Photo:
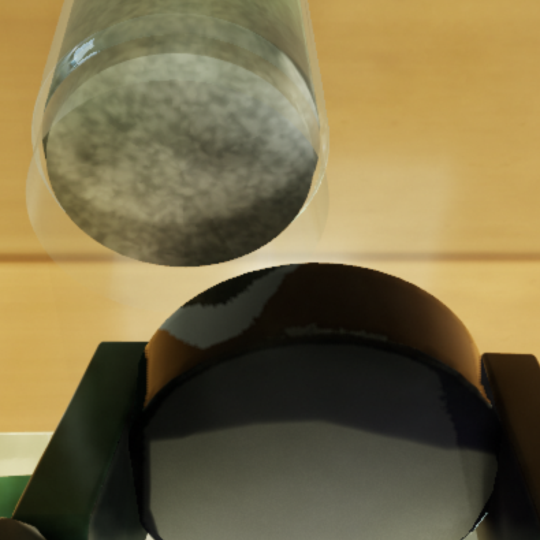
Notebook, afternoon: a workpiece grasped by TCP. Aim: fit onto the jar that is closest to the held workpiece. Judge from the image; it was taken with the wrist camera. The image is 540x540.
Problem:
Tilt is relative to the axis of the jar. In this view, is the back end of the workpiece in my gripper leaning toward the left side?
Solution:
Yes
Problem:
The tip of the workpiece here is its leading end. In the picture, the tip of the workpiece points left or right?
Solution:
right
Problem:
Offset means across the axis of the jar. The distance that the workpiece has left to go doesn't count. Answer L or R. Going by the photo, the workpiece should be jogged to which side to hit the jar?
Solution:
L
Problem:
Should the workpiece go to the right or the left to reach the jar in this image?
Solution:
The left
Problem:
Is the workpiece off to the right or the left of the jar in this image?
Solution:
The right
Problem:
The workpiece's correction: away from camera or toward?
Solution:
Toward the camera.
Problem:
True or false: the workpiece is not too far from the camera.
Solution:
False
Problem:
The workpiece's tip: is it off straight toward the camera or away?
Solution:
Away, by 7°.
